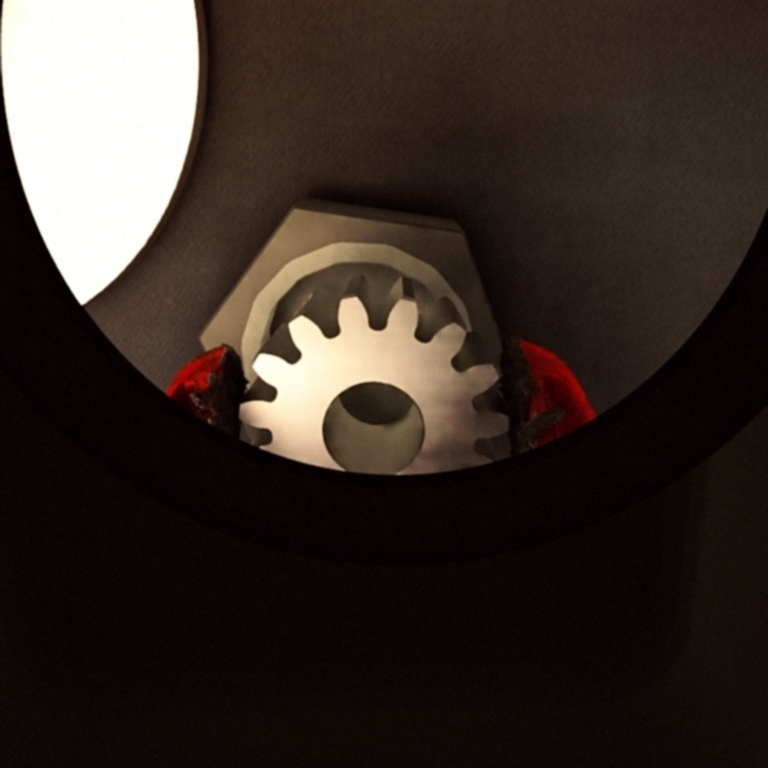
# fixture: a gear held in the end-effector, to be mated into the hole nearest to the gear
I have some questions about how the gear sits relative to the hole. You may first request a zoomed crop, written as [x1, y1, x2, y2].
[190, 140, 560, 510]
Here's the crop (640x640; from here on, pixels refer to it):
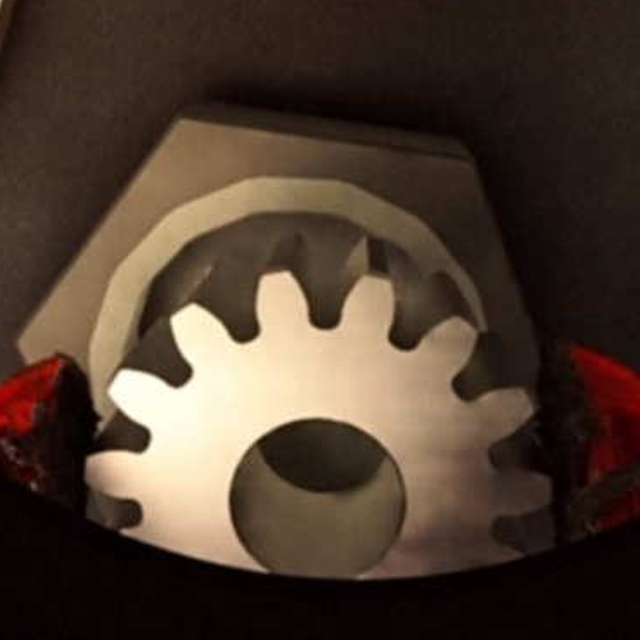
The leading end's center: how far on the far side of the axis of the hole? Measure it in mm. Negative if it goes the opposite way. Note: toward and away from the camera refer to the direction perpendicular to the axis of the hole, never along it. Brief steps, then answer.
Leading end at (324, 426), hole at (292, 380)
Gap along the axis ≈ 22.5 mm
Pushed straight in, it lands at (324, 366)
Its miss has a component of 14.8 px nearer to the camera
Scale that way ≈ 7.52 px/mm
Offset = 14.8 / 7.52 = 2.0 mm
So: -2.0
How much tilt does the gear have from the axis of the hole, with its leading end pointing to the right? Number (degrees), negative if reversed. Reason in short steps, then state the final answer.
Leading end at (324, 426)
20 mm back along its center line: (318, 484)
If it were straight, that would be at (324, 497)
The difference has a component of 5.8 px to the left
At about 10.7 px/mm, that's 5.8 / 10.7 = 0.5 mm
Its rear end leans asin(0.5 / 20) = 1° that way, so its leading end points to the right
So: +1
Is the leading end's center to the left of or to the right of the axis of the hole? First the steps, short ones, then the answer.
Leading end at (324, 426), hole at (292, 380)
Gap along the axis ≈ 22.5 mm
Pushed straight in, it lands at (324, 366)
Its miss has a component of 31.1 px to the right
Scale that way ≈ 7.87 px/mm
Offset = 31.1 / 7.87 = 4.0 mm
So: Right
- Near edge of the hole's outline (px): (298, 208)
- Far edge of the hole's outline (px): (286, 536)
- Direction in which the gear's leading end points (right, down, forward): [0.01, -0.27, 0.96]
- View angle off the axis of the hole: 17°
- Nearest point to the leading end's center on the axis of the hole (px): (287, 441)
